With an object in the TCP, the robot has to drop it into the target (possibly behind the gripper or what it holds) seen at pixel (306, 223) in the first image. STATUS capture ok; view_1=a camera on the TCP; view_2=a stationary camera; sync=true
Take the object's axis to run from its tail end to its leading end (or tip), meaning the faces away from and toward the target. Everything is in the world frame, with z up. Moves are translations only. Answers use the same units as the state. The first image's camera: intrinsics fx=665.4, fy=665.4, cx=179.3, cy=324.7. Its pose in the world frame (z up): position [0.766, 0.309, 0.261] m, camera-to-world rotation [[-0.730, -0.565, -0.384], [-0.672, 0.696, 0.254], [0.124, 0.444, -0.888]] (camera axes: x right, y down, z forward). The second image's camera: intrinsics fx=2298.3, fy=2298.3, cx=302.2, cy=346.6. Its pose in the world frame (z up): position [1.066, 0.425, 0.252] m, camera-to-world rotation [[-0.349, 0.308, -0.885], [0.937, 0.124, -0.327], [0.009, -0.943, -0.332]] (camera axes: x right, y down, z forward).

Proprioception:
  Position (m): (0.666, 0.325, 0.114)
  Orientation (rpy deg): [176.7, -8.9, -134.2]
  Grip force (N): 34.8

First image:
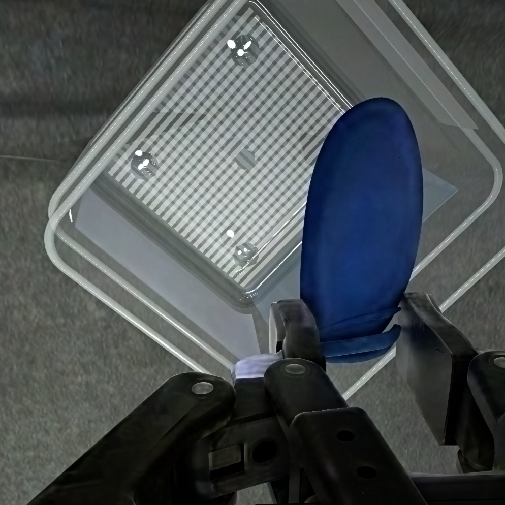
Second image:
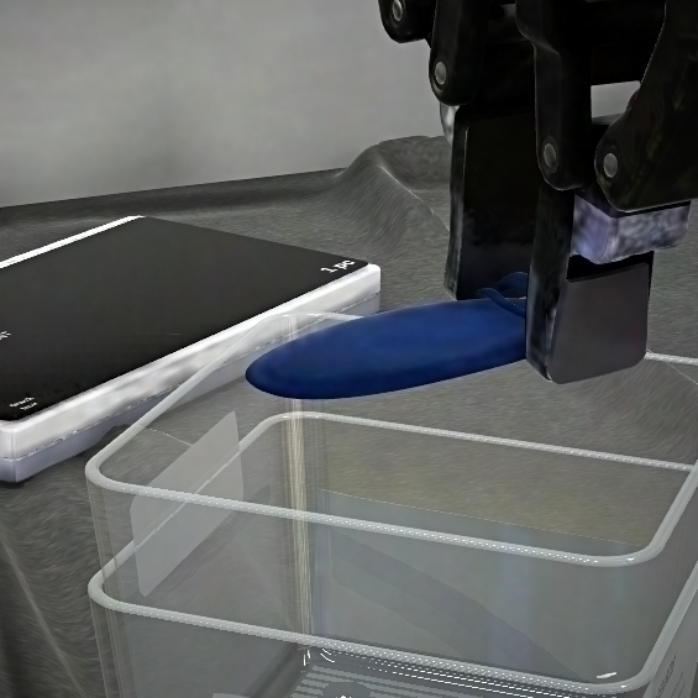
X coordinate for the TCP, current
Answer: 0.666

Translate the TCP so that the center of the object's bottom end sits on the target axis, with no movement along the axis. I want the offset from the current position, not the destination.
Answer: (0.009, 0.007, 0.000)

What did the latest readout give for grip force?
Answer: 34.8 N
